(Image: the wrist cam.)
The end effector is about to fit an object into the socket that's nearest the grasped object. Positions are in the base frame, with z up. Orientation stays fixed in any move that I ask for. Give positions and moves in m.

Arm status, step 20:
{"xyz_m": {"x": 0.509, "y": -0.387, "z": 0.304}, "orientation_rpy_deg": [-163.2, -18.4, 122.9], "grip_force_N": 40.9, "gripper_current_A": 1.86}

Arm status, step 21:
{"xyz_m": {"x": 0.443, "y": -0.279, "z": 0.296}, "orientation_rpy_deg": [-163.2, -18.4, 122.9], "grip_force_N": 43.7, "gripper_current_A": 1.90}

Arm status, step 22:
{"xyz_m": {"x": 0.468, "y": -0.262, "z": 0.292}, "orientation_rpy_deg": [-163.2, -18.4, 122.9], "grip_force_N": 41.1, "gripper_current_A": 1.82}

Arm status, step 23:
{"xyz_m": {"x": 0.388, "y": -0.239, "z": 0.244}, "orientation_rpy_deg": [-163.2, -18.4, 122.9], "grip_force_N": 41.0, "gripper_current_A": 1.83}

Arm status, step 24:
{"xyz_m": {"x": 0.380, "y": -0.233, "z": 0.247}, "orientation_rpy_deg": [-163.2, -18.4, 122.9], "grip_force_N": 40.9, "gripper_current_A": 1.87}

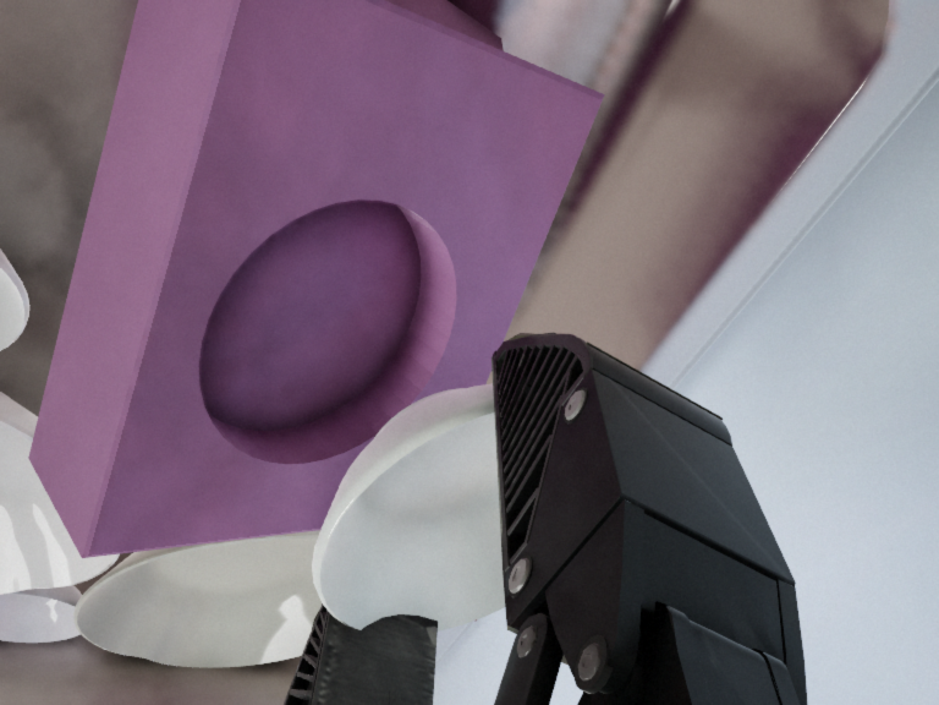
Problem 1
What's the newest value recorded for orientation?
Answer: [-163.2, -18.4, 122.9]
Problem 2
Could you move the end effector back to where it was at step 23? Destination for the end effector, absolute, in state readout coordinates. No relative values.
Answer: {"x": 0.388, "y": -0.239, "z": 0.244}
